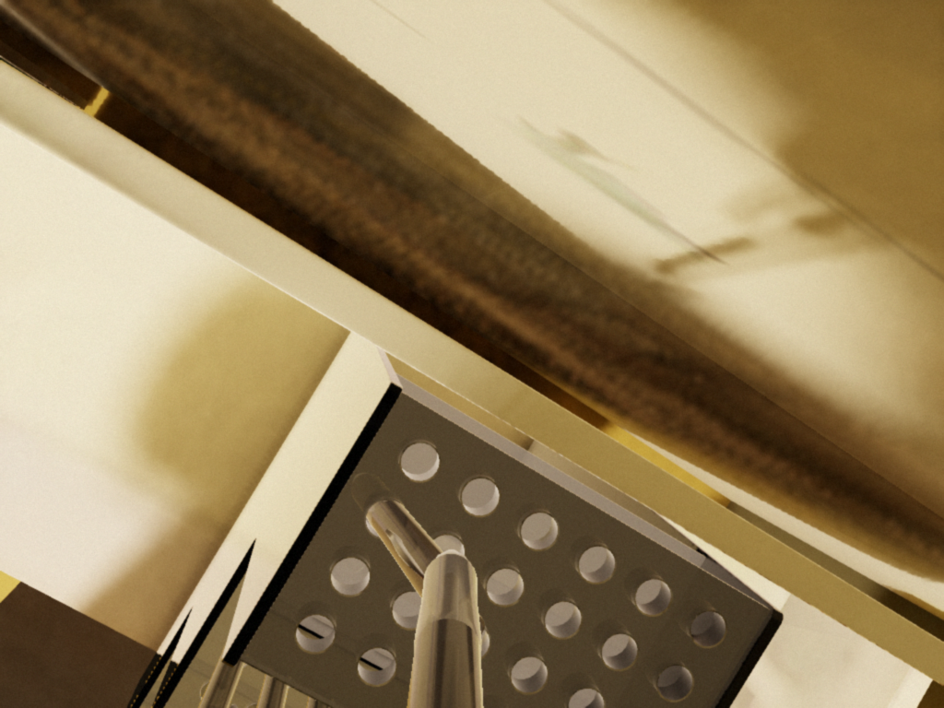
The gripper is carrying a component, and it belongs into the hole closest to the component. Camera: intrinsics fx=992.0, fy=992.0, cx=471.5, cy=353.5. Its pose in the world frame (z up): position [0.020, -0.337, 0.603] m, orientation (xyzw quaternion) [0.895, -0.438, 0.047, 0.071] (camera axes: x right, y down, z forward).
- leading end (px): (451, 556)
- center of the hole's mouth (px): (420, 462)
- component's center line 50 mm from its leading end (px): (448, 639)
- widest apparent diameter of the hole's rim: 39 px
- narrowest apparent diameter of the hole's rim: 37 px
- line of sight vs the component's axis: 16°
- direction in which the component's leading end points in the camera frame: [-0.01, -0.07, 1.00]
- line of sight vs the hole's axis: 12°
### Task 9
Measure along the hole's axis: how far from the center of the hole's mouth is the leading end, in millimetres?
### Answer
Hard to tell when looking along the axis: probably 59 to 88 mm. A look from the side would settle it.
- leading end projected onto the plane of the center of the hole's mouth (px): (420, 485)
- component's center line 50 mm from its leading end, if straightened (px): (489, 643)
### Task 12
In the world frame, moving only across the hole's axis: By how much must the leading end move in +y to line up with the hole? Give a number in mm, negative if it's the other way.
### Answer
4.2
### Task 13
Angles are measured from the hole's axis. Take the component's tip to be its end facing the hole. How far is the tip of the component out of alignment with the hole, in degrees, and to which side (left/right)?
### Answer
8 degrees, right
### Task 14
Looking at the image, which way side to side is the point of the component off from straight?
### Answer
Right
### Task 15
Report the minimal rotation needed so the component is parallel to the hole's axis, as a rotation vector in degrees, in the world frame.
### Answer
[7, 4, 0]
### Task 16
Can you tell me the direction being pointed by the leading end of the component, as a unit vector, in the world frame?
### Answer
[0.07, -0.12, -0.99]
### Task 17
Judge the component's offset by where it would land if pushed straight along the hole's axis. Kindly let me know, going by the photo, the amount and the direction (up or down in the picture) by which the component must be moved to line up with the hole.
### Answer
Up, 6.7 mm
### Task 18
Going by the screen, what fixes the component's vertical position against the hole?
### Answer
Bring it higher
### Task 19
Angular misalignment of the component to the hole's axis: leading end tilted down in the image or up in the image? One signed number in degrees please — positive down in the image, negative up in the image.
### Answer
1
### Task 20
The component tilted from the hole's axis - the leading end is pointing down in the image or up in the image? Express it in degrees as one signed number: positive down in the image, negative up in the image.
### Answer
1
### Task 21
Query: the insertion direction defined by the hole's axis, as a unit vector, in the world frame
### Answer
[0.00, 0.00, -1.00]
